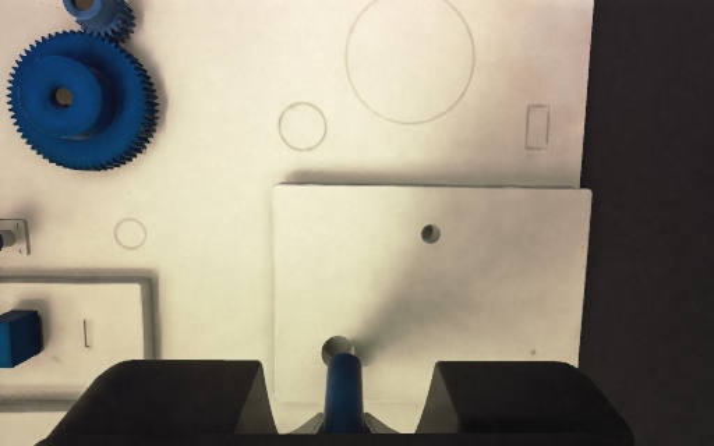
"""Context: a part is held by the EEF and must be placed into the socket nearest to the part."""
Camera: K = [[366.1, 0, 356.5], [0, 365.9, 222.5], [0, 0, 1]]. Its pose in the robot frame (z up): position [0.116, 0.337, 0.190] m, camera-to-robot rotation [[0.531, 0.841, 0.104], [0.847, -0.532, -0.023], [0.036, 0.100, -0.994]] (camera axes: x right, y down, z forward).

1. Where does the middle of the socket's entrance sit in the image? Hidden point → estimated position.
[337, 353]

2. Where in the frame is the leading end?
[344, 365]

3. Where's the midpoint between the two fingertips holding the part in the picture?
[341, 421]

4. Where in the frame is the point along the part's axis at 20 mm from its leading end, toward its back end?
[344, 399]

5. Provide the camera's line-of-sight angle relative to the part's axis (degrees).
41

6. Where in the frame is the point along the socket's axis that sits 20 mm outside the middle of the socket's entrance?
[336, 374]

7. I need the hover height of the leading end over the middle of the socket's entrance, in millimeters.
5.3

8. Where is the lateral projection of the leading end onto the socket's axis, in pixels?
[337, 358]

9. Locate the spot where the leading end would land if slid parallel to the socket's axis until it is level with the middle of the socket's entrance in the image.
[344, 360]

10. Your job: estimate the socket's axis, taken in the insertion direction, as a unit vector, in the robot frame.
[0.00, 0.00, -1.00]

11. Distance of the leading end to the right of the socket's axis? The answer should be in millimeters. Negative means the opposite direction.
+3.5

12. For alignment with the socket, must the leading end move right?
no

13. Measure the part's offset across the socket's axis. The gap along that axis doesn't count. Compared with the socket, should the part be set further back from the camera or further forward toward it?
Further forward

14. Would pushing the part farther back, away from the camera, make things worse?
Yes

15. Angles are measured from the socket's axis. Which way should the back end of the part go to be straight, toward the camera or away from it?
Toward the camera, by 14°.

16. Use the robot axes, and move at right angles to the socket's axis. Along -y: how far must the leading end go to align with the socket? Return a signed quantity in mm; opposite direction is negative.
+0.9
